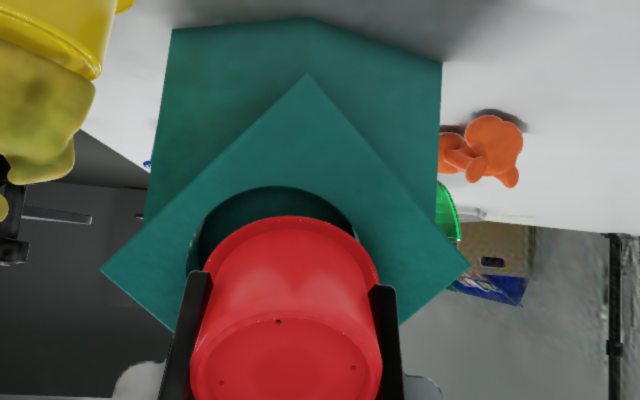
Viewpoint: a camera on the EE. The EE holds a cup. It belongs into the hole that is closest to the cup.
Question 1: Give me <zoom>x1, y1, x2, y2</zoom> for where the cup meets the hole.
<zoom>140, 80, 460, 400</zoom>
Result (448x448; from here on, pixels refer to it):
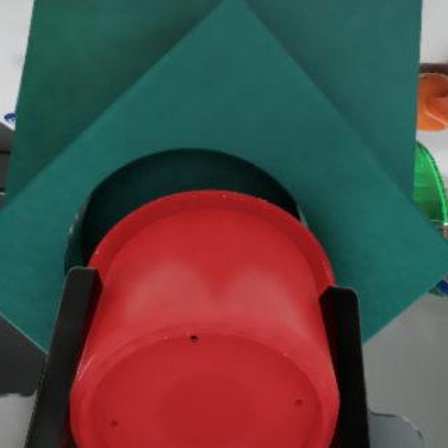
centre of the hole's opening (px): (191, 269)
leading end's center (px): (210, 300)
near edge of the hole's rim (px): (196, 148)
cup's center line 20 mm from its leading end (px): (209, 348)
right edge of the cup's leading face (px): (331, 303)
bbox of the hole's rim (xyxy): [64, 148, 313, 379]
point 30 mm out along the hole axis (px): (187, 321)
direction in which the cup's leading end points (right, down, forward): [-0.05, -0.37, 0.93]
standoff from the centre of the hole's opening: 9.5 mm
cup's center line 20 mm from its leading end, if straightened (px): (210, 338)
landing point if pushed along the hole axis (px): (210, 285)

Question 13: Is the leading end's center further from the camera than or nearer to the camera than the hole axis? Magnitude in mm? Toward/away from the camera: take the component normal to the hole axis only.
4.8 mm further

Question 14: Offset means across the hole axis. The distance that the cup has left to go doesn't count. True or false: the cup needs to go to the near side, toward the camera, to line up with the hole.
True

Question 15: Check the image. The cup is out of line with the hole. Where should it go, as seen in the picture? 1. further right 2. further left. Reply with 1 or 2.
2

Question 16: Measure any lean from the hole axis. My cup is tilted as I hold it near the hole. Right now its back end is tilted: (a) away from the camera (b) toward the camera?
a
